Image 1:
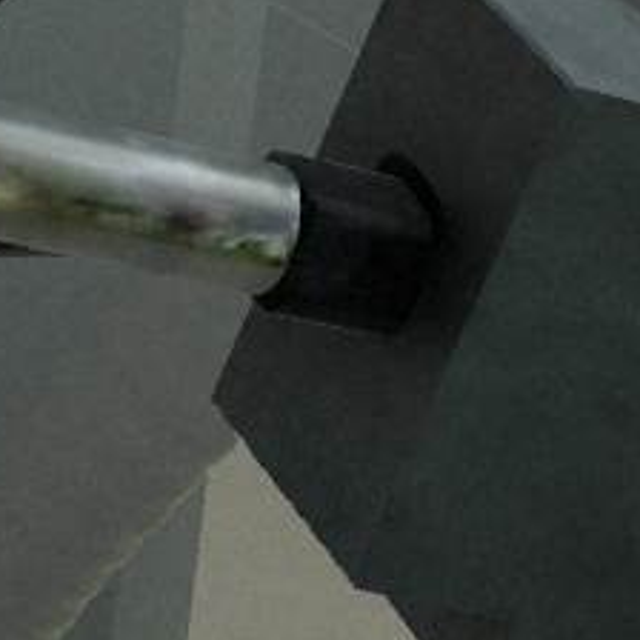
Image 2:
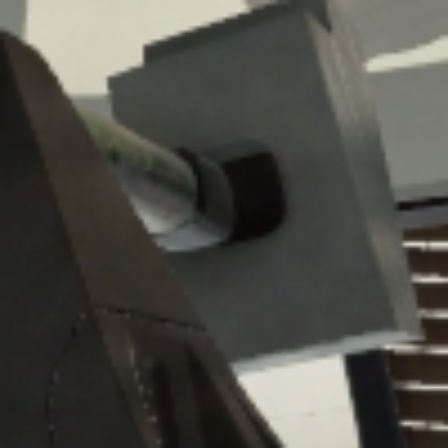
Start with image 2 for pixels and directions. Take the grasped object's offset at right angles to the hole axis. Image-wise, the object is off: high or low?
Low

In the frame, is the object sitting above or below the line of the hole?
Below

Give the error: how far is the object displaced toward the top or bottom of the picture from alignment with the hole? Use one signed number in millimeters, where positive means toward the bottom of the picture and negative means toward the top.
+4.9 mm

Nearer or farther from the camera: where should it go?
nearer
